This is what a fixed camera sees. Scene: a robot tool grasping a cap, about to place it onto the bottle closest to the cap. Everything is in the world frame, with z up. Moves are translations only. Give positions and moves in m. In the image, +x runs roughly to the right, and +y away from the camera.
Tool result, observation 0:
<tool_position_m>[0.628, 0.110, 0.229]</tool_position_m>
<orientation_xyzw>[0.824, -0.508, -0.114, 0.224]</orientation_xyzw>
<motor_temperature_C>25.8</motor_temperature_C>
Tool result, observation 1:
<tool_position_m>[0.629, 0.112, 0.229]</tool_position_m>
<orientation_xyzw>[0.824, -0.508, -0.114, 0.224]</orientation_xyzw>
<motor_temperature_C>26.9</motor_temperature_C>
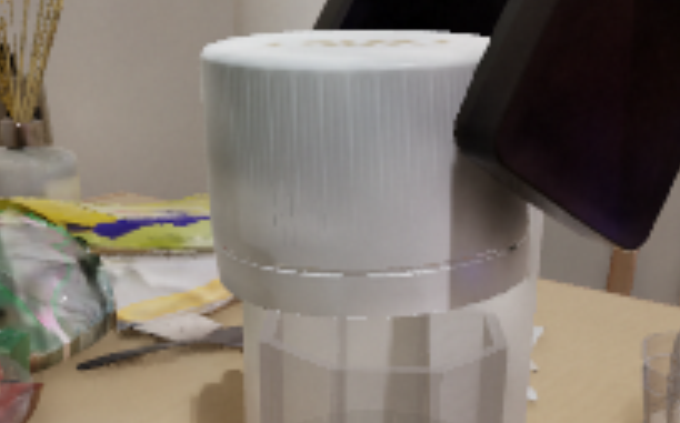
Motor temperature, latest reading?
26.9 C
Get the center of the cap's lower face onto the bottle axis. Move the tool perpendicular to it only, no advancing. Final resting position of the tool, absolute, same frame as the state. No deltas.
[0.630, 0.111, 0.229]
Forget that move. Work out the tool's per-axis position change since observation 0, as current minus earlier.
[0.001, 0.002, 0.000]
